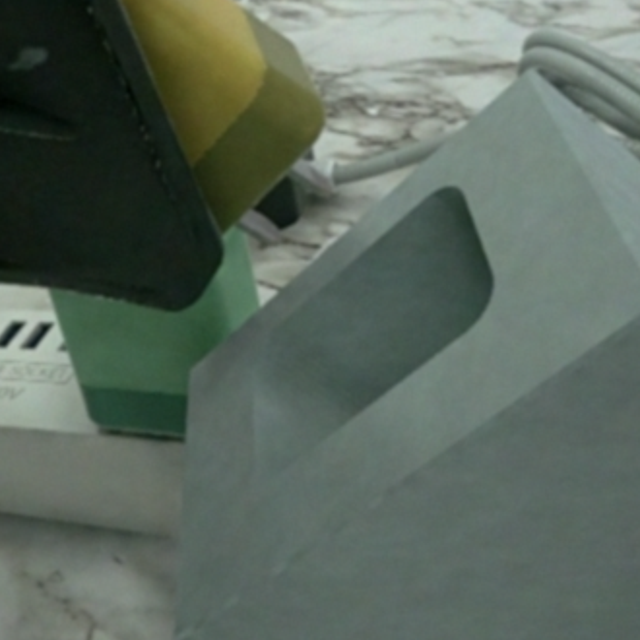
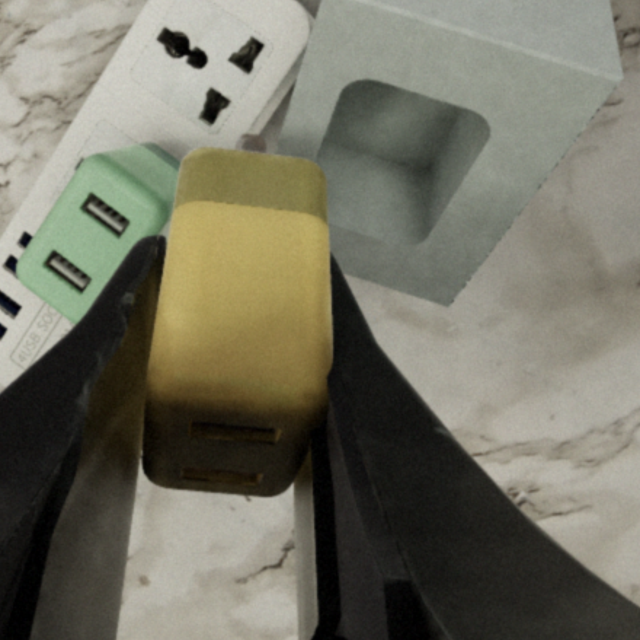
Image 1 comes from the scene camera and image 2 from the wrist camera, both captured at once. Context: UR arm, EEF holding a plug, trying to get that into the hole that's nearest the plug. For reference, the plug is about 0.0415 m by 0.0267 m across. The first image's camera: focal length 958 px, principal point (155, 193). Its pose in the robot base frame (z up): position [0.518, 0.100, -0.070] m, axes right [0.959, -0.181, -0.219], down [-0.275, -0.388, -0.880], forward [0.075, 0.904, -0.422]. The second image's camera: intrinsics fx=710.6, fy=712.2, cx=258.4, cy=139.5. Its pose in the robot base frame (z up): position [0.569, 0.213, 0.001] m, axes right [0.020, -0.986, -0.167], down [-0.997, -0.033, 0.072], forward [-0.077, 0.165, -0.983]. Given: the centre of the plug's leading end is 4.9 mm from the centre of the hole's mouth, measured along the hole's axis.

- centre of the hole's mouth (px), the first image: (356, 329)
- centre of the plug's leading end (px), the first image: (302, 213)
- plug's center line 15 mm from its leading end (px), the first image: (236, 174)
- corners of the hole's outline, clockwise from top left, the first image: (252, 347), (455, 171), (504, 303), (254, 492)
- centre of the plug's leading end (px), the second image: (247, 156)
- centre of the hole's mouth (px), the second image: (386, 171)
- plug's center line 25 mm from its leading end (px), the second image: (241, 253)
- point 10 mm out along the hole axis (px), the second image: (381, 206)
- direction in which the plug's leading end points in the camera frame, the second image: [0.04, -0.72, 0.69]
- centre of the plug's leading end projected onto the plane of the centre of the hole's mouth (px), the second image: (253, 140)
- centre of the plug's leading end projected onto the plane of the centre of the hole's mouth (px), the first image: (324, 229)
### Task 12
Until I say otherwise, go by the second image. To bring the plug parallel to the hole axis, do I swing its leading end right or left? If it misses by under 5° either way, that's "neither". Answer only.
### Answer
right
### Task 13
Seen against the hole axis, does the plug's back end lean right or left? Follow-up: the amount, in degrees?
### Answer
12° right
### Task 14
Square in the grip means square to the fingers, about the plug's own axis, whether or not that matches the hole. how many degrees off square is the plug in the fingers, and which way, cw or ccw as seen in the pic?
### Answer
6° cw
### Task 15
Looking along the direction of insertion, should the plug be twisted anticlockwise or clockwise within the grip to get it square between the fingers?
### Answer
anticlockwise
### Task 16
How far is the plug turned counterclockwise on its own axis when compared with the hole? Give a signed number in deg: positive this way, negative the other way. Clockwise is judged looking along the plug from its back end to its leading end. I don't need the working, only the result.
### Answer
3
